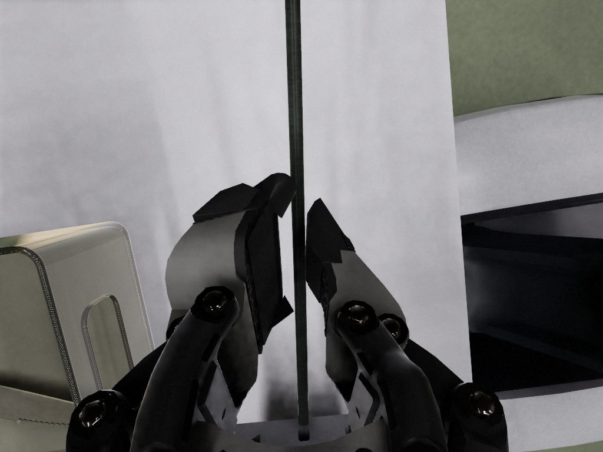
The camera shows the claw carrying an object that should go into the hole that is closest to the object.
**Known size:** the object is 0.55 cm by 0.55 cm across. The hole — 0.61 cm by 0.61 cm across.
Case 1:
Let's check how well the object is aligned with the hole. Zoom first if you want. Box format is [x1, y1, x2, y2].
[240, 352, 340, 452]
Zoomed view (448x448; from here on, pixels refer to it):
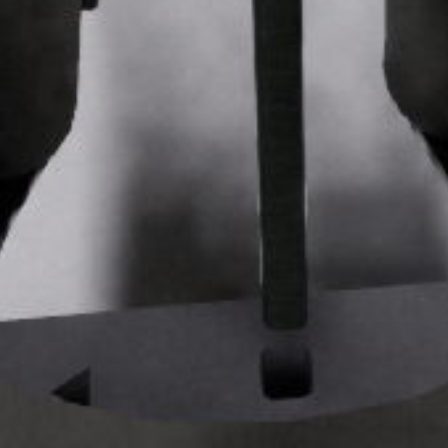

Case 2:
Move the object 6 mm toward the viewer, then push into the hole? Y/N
No. Tilt the object's back end 4.4 deg toward the viewer, pivoting on its leading end. Turn it 3.0 deg anticlockwise, as seen from its back end. Then make that move, and push it straight in.

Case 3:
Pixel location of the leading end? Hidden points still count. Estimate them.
(285, 313)

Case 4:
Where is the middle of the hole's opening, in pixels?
(286, 371)

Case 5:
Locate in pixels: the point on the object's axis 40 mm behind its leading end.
(279, 90)

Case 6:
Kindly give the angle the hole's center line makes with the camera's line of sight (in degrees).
26.1 deg

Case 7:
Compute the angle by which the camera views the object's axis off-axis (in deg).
32.1 deg

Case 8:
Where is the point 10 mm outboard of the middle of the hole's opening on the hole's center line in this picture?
(284, 326)

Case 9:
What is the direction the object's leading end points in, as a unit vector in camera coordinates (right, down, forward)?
[0.02, 0.88, 0.47]

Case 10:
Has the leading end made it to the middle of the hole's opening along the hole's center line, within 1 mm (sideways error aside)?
Yes

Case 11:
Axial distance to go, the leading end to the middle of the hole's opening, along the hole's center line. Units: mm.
1 mm

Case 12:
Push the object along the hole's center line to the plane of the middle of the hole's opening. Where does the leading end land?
(285, 316)
